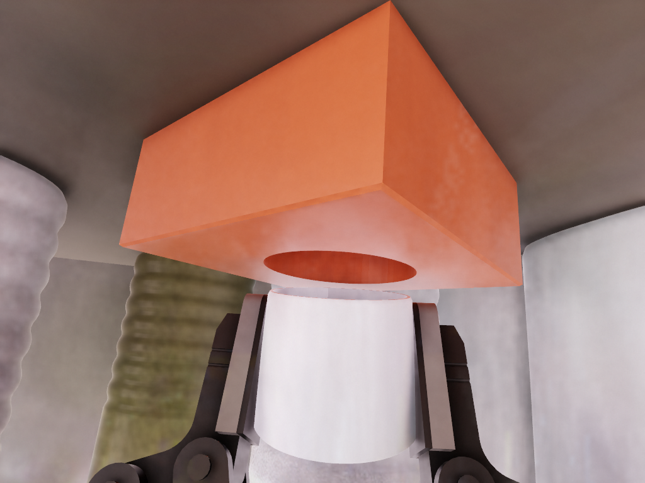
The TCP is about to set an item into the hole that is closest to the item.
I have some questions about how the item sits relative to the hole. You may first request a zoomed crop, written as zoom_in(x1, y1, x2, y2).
zoom_in(170, 203, 450, 483)
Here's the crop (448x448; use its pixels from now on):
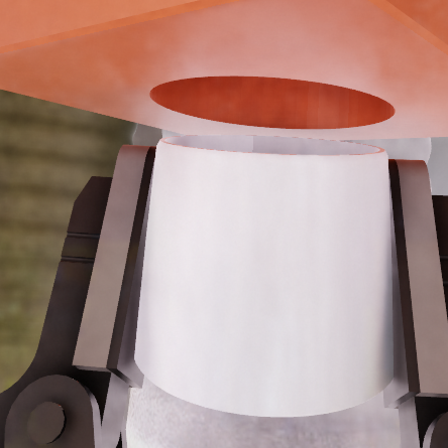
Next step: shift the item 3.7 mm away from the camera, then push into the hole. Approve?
Not yet. Swing the item's rear end 13.0° towards the camera, pivoting on its leading end. Then make that move, and guide it straight in.
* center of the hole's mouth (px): (270, 107)
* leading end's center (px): (271, 143)
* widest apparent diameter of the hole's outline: 246 px
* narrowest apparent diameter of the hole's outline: 50 px
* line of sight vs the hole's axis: 78.3°
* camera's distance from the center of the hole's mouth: 11.4 cm
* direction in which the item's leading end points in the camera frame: [0.04, -1.00, 0.05]
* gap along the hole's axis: 7.1 mm
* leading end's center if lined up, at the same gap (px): (267, 145)
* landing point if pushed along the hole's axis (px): (274, 103)
